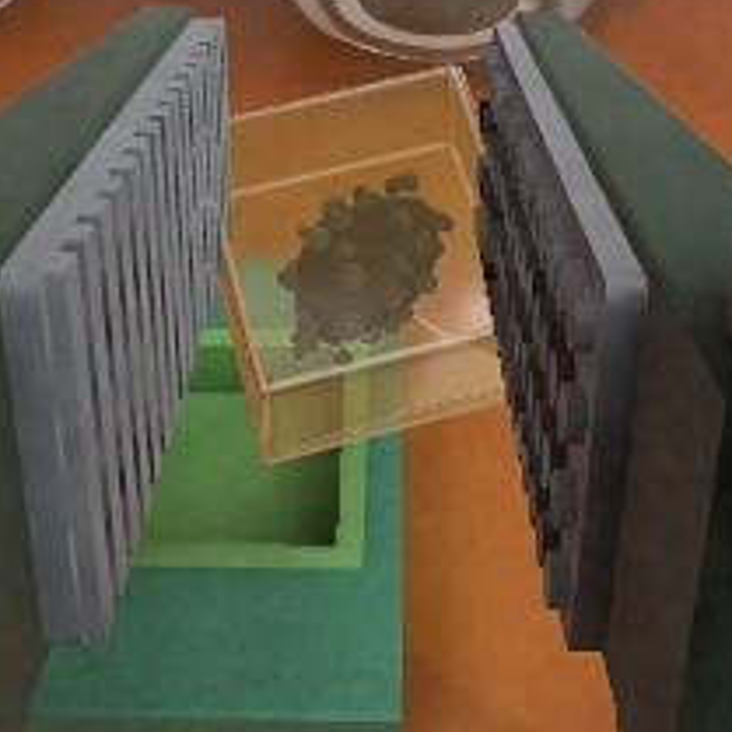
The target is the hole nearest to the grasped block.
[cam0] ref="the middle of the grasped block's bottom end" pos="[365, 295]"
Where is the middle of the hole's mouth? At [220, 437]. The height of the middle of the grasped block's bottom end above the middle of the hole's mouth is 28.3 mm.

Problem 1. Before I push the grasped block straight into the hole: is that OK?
Not yet. Swing the grasped block's top 20° farther from the camera, pivoting on its lower end. Roll it 17° clockwise, as seen from its top. Move the grasped block 17.5 mm left and 6.4 mm farther from the camera. Then push it straight in.
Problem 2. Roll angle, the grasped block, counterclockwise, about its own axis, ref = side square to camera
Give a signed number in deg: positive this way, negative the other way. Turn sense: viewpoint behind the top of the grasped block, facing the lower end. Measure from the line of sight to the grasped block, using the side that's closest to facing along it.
15
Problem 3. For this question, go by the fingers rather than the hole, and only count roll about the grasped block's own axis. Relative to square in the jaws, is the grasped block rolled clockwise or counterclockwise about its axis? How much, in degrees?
counterclockwise, 16°
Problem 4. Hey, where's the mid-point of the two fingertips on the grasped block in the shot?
[353, 139]
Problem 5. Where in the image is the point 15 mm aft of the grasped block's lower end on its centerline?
[364, 222]
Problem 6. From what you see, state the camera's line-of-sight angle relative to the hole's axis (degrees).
41°
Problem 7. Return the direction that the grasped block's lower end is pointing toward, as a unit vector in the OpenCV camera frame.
[-0.01, 0.38, 0.92]
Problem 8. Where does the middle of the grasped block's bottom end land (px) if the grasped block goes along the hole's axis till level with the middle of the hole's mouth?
[365, 466]
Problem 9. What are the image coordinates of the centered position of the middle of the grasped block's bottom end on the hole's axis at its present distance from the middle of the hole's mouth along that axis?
[197, 265]
